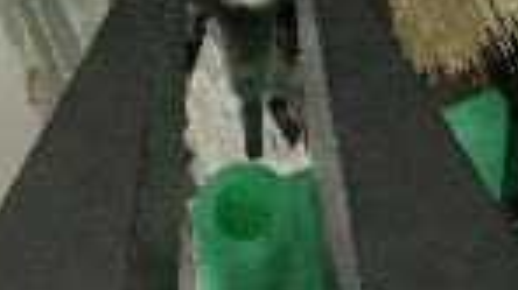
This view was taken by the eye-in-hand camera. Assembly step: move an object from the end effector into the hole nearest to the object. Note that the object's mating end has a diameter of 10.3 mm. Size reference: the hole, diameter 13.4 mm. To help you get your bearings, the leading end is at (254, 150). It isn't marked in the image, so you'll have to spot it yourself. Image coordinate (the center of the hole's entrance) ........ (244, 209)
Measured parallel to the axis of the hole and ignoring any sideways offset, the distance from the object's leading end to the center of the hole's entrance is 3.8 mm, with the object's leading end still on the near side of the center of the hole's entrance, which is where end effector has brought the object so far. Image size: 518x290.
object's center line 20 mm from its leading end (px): (250, 89)
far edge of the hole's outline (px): (243, 179)
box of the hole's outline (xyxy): [213, 179, 275, 241]
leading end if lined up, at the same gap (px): (243, 195)
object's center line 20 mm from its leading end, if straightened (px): (251, 78)
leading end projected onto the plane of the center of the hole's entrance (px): (254, 163)
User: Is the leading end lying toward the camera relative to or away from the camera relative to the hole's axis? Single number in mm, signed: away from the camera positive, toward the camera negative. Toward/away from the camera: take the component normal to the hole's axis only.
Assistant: +10
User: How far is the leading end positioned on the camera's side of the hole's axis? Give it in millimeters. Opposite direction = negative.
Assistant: -10
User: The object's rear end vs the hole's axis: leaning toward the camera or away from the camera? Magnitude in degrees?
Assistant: 8° toward
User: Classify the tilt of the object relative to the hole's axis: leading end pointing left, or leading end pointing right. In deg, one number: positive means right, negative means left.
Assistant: +1
